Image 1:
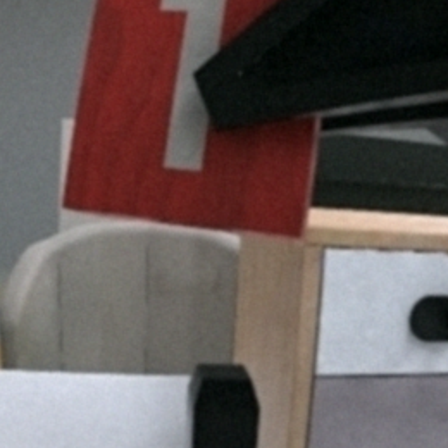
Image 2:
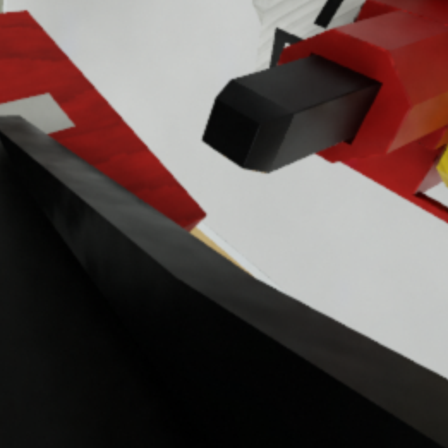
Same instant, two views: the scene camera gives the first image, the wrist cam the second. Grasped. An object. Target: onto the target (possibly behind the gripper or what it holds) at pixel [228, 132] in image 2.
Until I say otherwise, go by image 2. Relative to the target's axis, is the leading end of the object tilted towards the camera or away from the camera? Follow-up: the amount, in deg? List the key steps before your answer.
If it were straight, the object would be seen about 55° from end-on
It's seen about 47° from end-on
Its back end leans 55 - 47 = 8° towards the camera, so its leading end points away from the camera
Answer: 8 deg away

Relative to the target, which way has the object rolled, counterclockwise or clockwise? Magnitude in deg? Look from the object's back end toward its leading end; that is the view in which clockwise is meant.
13 deg clockwise

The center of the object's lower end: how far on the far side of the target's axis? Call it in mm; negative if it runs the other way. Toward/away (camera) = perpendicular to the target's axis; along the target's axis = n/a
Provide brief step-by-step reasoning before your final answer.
Image 2: leading end at (77, 142), target at (228, 132)
Image 1: leading end at (188, 225), target at (223, 370)
Let g be the gap along the axis, d the offset away from image 2's camera, and s the offset downward in image 2
s ≈ -6.0 mm
In image 2 it looks 19.8 mm out along the axis: 0.66 g + 0.75 d + 0.04 s = 19.8
In image 1 it looks 24.5 mm out along the axis: 0.95 g - 0.25 d - 0.18 s = 24.5
Solving: g = 25.7 mm, d = 4.1 mm
Answer: +4.1
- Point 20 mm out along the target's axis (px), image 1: (228, 260)
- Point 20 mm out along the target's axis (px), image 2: (136, 165)
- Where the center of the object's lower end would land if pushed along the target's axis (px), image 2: (196, 104)
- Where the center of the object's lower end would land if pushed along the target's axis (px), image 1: (182, 367)

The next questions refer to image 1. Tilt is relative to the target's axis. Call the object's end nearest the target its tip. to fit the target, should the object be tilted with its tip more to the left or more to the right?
right

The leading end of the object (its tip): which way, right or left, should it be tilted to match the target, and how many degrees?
Right, 5°

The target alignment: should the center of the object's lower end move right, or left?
Right
